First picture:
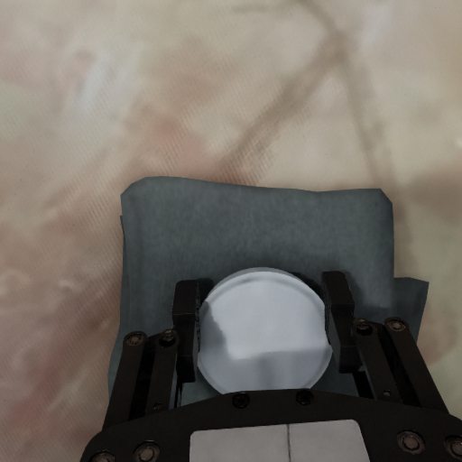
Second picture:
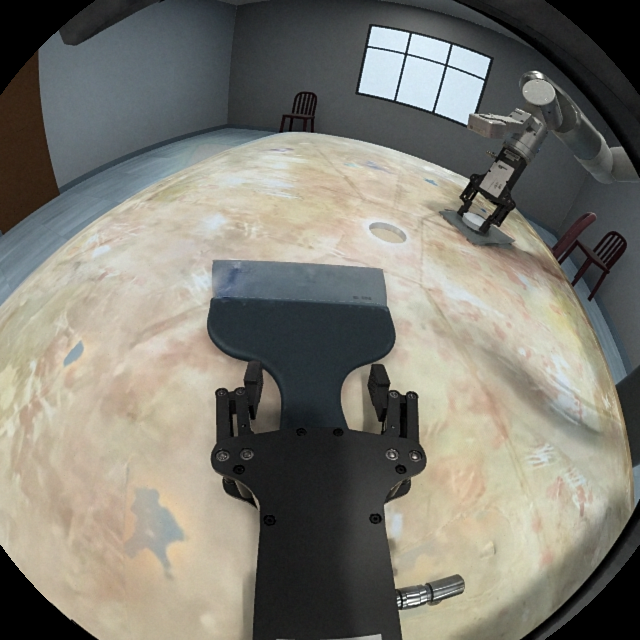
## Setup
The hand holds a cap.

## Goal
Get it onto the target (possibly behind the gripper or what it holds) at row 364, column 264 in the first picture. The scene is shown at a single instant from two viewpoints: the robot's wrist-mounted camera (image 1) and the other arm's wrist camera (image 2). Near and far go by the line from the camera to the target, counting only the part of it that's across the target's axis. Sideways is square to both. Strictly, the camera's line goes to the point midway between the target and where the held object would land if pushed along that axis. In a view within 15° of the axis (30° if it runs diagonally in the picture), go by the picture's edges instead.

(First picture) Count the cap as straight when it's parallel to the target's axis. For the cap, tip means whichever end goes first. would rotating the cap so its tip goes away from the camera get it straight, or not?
no

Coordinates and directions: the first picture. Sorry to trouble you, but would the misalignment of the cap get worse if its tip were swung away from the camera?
Yes

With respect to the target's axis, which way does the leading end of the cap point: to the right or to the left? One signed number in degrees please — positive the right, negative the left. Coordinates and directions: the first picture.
-1

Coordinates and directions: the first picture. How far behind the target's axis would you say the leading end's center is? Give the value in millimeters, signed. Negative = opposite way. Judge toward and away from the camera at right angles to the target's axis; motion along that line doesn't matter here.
-17.3

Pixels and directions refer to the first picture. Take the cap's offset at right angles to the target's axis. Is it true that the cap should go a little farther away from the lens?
Yes

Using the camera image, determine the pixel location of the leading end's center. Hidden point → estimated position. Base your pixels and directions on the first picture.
(261, 329)

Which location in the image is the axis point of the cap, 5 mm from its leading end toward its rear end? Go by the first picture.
(262, 335)

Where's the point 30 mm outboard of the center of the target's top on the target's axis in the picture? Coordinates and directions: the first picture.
(270, 410)

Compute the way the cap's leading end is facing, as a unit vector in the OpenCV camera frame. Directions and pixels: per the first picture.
[0.00, -0.18, 0.98]

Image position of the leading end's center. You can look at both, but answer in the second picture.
(474, 224)

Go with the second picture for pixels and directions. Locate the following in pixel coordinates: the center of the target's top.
(478, 226)

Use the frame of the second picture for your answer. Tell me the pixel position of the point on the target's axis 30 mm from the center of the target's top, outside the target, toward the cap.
(485, 212)

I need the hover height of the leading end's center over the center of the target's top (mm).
4.3 mm

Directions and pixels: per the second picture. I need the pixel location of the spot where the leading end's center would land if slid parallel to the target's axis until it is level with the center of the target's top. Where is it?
(473, 226)

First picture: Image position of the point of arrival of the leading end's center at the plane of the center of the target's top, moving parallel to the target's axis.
(260, 324)
